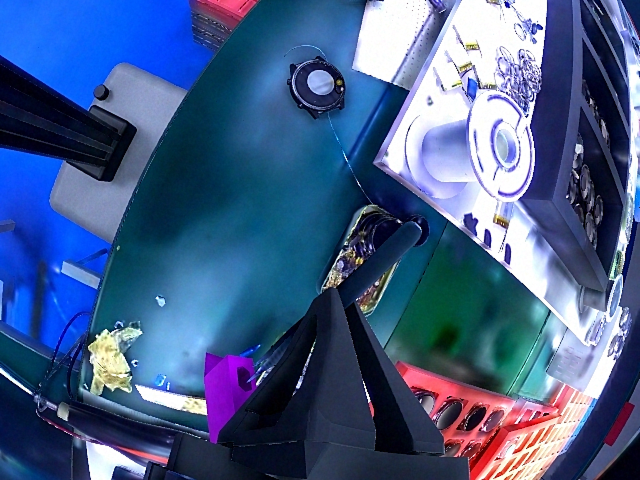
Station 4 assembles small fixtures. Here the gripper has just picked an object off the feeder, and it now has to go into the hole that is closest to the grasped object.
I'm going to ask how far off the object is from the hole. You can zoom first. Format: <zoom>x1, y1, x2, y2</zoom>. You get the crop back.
<zoom>220, 320, 320, 420</zoom>
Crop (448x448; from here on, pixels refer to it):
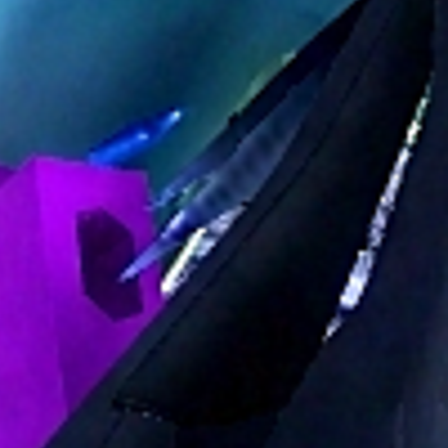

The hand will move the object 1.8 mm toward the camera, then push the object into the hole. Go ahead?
Not yet. Tilt the object's rear end 2.1° away from the camera, pivoting on its leading end. Then make that move, and push it straight in.

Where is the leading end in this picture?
x=134, y=244

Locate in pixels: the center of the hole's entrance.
x=108, y=263

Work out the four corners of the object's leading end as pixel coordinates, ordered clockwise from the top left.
x=145, y=206, x=151, y=209, x=122, y=283, x=116, y=279

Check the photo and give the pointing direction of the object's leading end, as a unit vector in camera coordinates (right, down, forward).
[-0.60, 0.66, 0.45]

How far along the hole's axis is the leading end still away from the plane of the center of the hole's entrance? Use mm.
5.6 mm

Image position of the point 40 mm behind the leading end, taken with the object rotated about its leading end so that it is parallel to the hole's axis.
x=286, y=125

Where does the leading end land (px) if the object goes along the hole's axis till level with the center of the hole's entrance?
x=116, y=257
